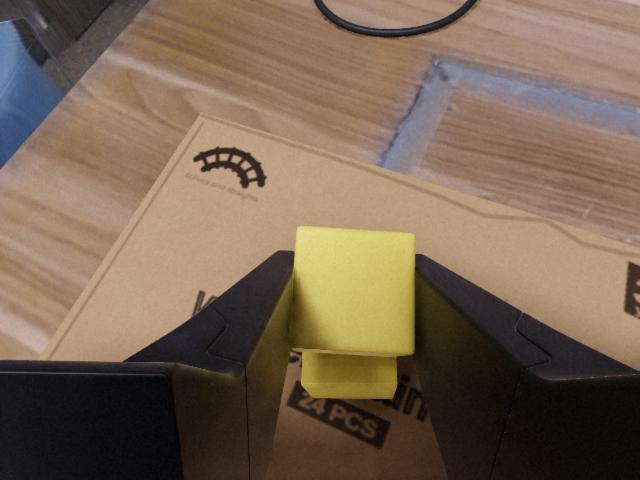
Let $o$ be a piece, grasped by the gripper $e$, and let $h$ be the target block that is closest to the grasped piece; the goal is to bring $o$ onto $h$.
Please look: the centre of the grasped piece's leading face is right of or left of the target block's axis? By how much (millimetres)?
1 mm left
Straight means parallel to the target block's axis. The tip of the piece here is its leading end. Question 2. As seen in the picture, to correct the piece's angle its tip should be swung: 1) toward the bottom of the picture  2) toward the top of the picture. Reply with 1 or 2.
1
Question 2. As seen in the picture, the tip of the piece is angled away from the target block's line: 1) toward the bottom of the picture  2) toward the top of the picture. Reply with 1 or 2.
2
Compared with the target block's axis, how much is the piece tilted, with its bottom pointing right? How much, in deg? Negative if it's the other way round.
-8
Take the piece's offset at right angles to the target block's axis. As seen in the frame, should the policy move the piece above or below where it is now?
Below
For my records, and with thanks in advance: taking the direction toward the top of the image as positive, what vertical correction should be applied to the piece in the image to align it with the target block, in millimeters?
-6 mm
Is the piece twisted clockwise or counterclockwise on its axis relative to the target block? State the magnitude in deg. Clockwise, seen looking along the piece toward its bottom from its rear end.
2° clockwise
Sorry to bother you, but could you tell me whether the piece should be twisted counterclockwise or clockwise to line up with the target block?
Counterclockwise
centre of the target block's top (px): (348, 339)
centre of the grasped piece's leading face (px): (343, 303)
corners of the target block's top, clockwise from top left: (303, 294), (393, 293), (398, 388), (300, 387)
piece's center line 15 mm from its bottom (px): (349, 294)
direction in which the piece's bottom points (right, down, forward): [-0.04, 0.26, 0.97]
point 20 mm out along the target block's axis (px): (344, 319)
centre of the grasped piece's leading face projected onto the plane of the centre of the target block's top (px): (346, 316)
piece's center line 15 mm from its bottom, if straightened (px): (340, 283)
